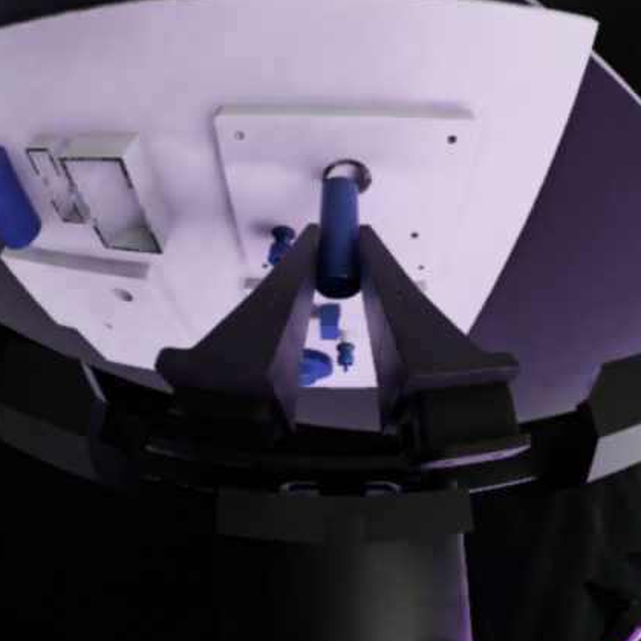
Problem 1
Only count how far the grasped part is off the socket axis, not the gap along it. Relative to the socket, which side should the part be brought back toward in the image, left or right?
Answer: Right

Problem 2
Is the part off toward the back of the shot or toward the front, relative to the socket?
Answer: Toward the front
